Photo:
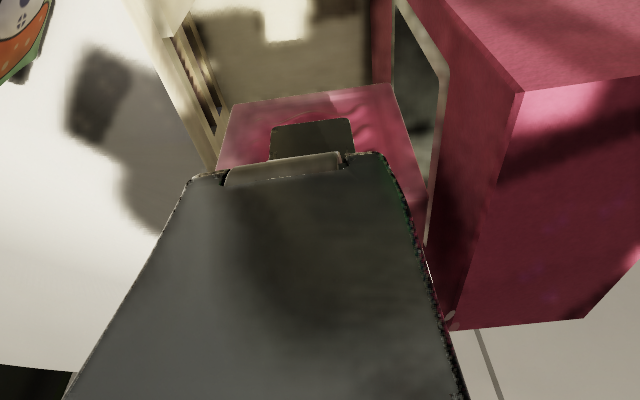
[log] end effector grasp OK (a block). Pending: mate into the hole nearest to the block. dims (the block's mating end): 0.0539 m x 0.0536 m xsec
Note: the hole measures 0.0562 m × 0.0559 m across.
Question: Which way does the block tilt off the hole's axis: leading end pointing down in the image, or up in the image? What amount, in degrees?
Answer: Down, 0.8 deg
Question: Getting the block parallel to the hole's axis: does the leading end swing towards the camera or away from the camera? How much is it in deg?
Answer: Away, 0.7 deg
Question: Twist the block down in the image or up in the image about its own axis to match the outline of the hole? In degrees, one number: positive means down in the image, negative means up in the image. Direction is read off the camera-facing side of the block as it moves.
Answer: 0.1
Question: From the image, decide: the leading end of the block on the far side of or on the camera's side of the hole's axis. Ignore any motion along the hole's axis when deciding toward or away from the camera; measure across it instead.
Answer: Camera's side
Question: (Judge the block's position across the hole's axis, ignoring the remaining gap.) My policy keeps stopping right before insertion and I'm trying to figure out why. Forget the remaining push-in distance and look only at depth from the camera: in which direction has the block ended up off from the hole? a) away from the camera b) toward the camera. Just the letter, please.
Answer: b
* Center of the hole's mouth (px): (409, 115)
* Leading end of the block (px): (405, 193)
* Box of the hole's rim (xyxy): [393, 2, 440, 226]
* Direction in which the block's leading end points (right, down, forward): [0.99, -0.11, -0.08]
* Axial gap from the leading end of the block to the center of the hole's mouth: 6 mm
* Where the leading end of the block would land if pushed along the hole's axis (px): (424, 191)
